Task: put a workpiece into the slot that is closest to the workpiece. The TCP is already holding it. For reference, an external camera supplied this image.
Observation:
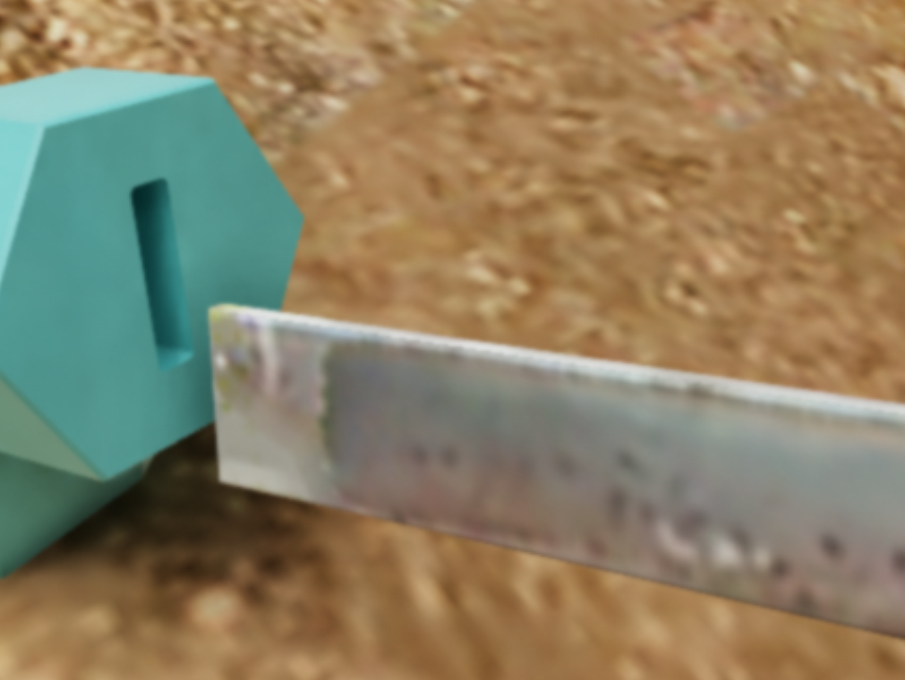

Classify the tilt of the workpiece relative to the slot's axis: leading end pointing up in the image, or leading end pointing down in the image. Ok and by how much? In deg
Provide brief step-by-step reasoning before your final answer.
Leading end at (222, 393)
50 mm back along its center line: (647, 473)
If it were straight, that would be at (642, 492)
The difference has a component of 19.3 px up in the image
At about 11.73 px/mm, that's 19.3 / 11.73 = 1.6 mm
Its tail end leans asin(1.6 / 50) = 2° that way, so its leading end points down in the image
So: Down, 2 degrees
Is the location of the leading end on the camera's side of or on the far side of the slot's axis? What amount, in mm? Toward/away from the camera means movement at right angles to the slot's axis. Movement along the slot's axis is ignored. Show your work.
Leading end at (222, 393), slot at (163, 275)
Gap along the axis ≈ 8.5 mm
Pushed straight in, it lands at (164, 379)
Its miss has a component of 28.2 px away from the camera
Scale that way ≈ 7.22 px/mm
Offset = 28.2 / 7.22 = 3.9 mm
So: Far side, 3.9 mm
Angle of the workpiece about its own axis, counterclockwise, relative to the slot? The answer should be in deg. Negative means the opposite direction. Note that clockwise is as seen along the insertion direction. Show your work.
Across its leading end, its midline runs from (216, 305) to (227, 478)
Matched to the slot, that would run from (207, 309) to (236, 474)
So it's rolled about 7° clockwise
So: -7
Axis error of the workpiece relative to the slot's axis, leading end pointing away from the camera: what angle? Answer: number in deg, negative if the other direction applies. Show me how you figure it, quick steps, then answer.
If it were straight, the workpiece would be seen about 46° from end-on
It's seen about 46° from end-on
Its tail end leans 46 - 46 = 0°
So: 0
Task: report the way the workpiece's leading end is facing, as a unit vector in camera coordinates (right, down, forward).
[-0.89, -0.08, 0.45]
